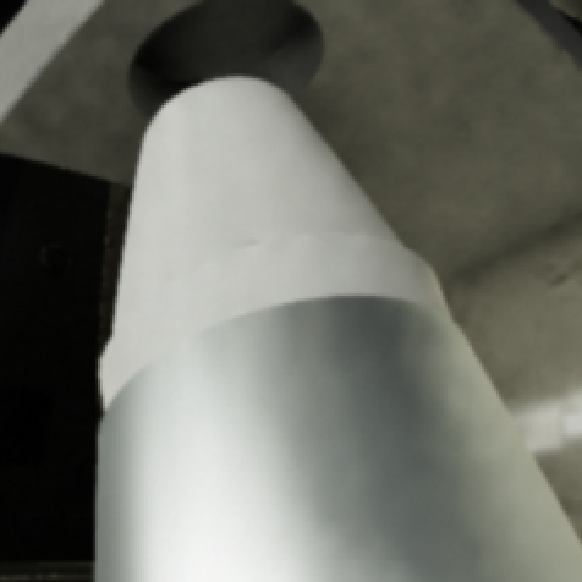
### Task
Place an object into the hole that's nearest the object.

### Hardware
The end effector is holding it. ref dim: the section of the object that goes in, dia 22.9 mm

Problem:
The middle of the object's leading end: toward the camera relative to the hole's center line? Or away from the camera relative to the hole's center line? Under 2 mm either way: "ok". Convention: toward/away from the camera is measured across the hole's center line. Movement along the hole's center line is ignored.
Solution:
Away
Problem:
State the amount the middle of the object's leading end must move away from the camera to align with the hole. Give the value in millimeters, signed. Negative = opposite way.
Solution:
-3.2
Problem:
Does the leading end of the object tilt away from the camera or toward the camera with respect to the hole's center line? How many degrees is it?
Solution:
Toward, 3.1°
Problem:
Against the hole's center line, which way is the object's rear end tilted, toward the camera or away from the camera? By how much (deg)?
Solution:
Away, 3.1°
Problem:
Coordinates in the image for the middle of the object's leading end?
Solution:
(217, 117)
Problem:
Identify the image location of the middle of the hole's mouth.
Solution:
(226, 65)
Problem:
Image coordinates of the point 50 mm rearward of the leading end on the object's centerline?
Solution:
(295, 445)
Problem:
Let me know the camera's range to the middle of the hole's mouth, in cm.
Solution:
12.4 cm
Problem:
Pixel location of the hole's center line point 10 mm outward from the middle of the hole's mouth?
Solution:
(236, 110)
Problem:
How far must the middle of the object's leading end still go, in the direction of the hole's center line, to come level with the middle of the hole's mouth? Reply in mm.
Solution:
6.6 mm
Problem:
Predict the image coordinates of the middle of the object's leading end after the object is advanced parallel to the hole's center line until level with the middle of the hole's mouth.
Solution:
(210, 87)
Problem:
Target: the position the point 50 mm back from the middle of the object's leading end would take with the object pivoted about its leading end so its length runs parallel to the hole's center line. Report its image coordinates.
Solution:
(292, 435)
